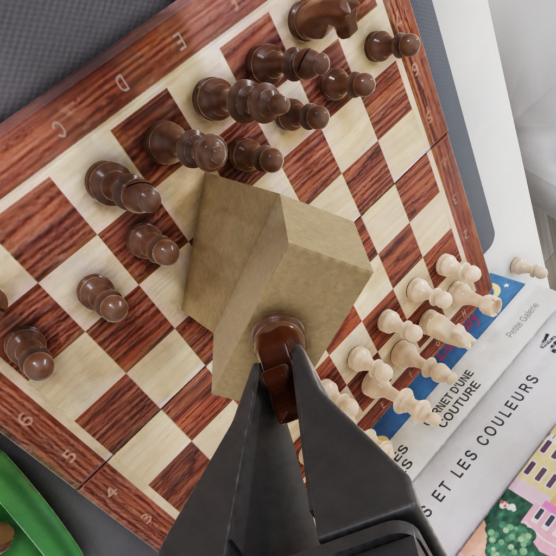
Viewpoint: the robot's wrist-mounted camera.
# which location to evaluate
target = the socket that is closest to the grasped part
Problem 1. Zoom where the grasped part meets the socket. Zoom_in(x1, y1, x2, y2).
zoom_in(200, 230, 390, 420)
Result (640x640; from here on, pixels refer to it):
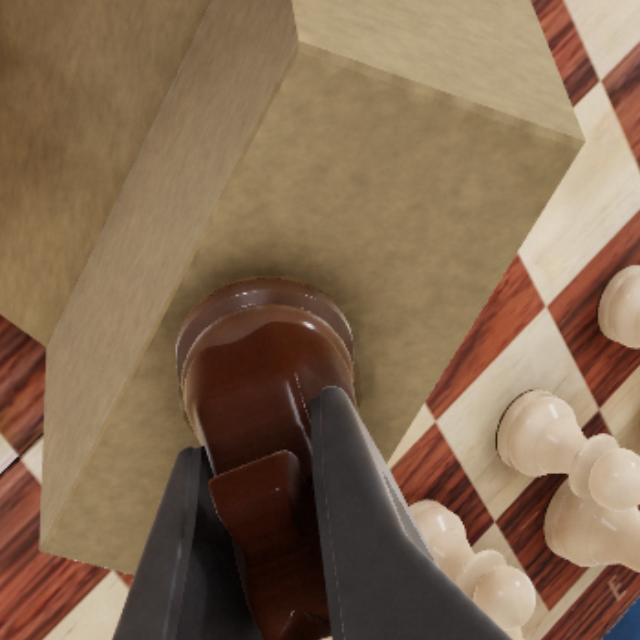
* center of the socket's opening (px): (271, 393)
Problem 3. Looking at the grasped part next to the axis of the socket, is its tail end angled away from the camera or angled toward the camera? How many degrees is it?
0°
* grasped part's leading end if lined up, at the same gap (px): (273, 408)
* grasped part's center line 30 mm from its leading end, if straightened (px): (287, 554)
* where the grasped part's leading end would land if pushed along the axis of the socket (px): (262, 331)
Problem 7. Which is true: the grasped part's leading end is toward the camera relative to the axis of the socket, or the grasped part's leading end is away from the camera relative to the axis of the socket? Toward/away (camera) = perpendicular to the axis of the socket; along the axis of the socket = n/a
toward
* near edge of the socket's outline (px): (263, 321)
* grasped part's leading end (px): (263, 345)
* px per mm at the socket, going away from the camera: 7.1
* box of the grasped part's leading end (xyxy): [175, 275, 351, 413]
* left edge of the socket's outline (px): (179, 404)
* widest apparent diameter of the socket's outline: 185 px
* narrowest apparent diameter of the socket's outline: 141 px
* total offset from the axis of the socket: 8.7 mm
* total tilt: 0°
